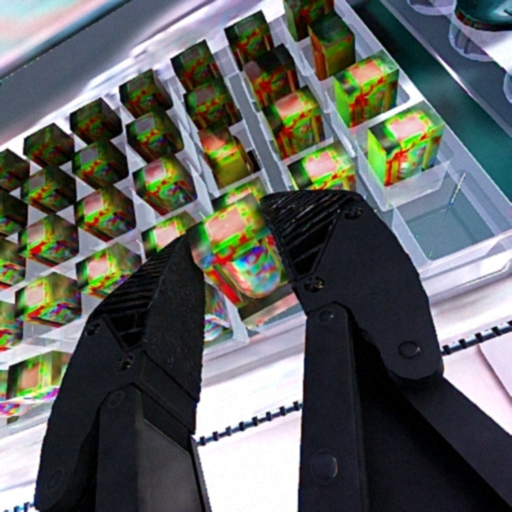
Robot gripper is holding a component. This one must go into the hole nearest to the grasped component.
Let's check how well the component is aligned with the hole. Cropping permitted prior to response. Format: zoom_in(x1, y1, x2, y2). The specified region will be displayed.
zoom_in(180, 170, 400, 390)
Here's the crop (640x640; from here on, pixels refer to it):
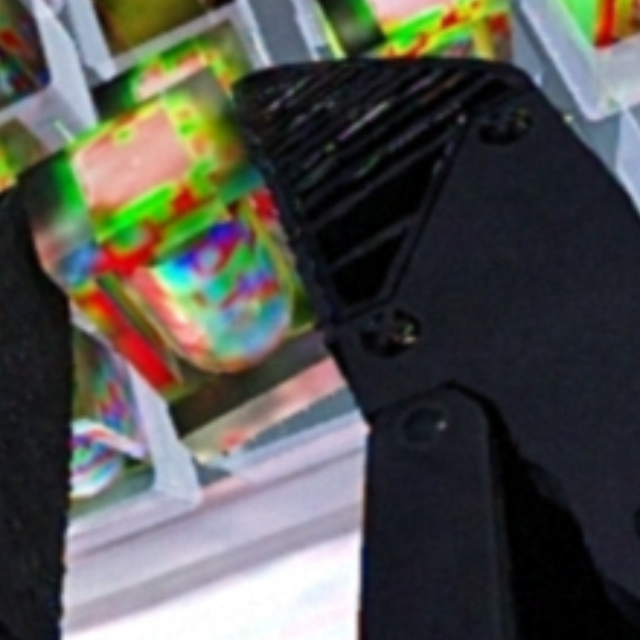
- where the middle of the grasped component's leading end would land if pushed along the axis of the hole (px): [278, 369]

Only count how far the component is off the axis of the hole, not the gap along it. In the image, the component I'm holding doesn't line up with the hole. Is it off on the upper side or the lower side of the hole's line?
lower

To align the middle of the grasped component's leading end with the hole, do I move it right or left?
left

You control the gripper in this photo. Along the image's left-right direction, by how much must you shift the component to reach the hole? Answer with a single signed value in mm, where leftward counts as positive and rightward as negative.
+1.9 mm
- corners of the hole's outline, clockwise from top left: [145, 282], [330, 205], [406, 393], [199, 472]

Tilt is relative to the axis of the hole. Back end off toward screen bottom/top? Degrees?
Toward screen top, 13.9°

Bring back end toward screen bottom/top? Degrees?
Toward screen bottom, 13.9°
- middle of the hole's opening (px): [267, 334]
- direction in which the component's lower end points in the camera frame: [0.37, 0.57, 0.74]

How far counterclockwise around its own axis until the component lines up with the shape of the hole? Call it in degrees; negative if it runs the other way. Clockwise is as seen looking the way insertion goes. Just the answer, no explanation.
-8.5

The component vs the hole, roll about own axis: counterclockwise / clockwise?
counterclockwise
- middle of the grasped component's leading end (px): [259, 350]
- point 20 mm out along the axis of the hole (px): [237, 300]

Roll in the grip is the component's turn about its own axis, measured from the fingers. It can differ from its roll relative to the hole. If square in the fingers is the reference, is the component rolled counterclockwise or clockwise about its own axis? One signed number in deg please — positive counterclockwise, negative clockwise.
7.6

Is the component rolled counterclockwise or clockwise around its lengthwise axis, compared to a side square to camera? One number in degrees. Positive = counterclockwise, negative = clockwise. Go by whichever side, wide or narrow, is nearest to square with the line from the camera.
-7.0
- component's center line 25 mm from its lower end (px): [205, 272]
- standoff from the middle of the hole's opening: 12.8 mm
